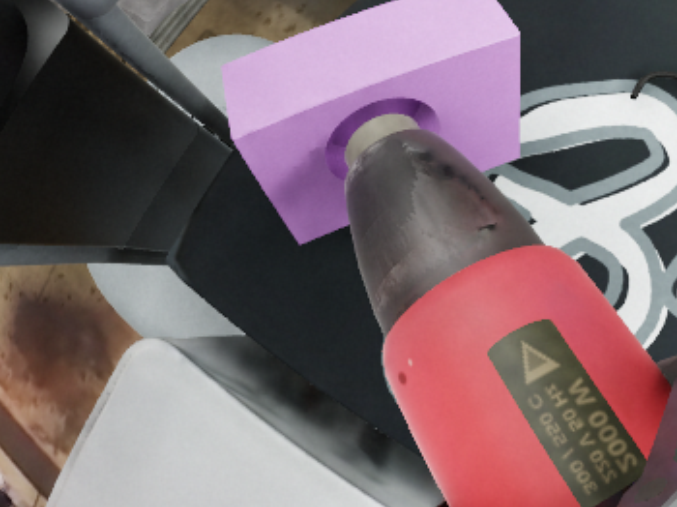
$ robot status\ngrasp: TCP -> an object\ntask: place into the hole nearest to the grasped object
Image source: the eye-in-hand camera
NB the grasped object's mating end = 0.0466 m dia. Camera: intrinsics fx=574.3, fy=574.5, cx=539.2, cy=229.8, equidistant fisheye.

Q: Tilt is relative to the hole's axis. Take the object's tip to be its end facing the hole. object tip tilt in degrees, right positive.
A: -5
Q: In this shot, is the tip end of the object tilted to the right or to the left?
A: It's tilted to the left.
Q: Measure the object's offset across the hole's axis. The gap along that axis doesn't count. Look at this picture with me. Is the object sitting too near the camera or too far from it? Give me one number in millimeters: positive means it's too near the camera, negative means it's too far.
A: +17 mm
